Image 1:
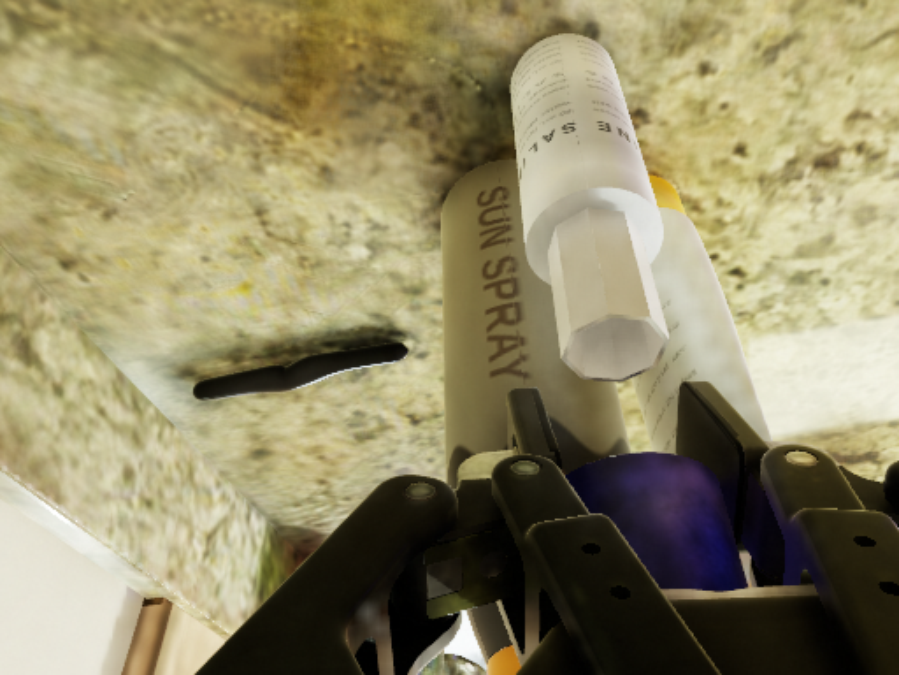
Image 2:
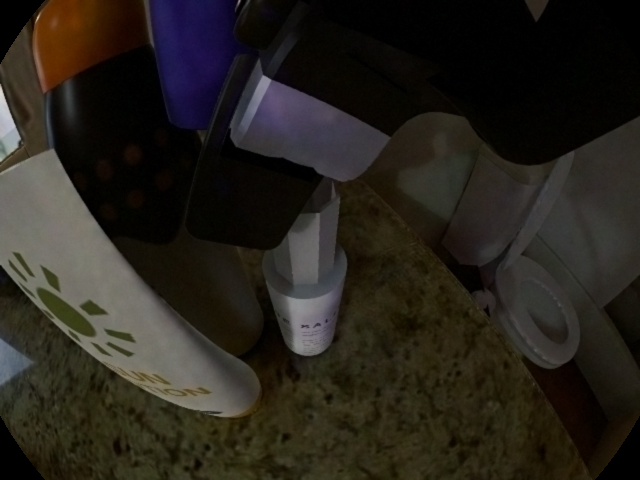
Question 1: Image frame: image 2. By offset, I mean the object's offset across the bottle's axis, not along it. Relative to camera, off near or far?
Near
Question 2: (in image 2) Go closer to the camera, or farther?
Farther.
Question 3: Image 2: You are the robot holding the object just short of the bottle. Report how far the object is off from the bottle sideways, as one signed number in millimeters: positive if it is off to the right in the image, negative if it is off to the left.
-12.9 mm
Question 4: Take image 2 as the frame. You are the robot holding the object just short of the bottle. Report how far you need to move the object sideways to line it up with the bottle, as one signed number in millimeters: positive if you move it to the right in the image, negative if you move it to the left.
+12.9 mm
